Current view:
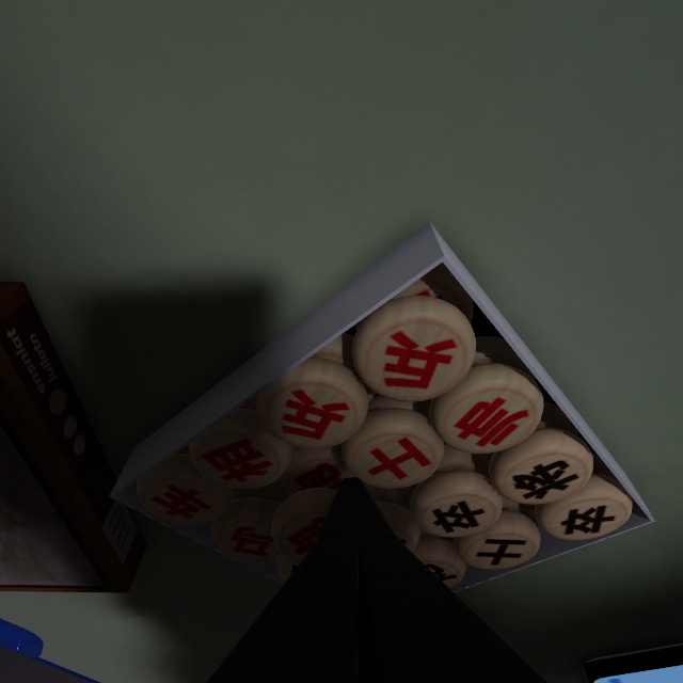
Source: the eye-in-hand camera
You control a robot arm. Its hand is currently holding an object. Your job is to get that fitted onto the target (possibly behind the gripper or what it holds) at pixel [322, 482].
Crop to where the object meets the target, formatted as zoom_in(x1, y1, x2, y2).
zoom_in(240, 410, 410, 580)
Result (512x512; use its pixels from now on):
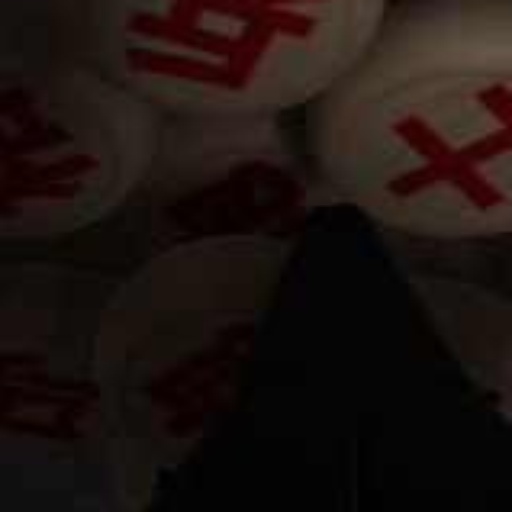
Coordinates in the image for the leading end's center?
x=241, y=325
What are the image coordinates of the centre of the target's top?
x=249, y=220
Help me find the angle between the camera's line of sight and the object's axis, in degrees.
47°
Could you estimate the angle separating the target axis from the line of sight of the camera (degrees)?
54°
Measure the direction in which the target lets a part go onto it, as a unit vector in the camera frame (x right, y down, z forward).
[0.01, -0.59, 0.81]
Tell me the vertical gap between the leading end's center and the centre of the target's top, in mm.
9 mm
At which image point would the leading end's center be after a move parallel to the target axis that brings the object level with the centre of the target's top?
x=245, y=245
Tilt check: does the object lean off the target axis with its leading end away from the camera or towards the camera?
away
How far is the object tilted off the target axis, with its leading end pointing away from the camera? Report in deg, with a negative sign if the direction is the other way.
11
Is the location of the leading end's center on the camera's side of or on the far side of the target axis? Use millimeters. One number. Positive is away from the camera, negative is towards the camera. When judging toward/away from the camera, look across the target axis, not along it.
4
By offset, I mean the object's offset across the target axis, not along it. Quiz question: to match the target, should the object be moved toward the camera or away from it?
Toward it
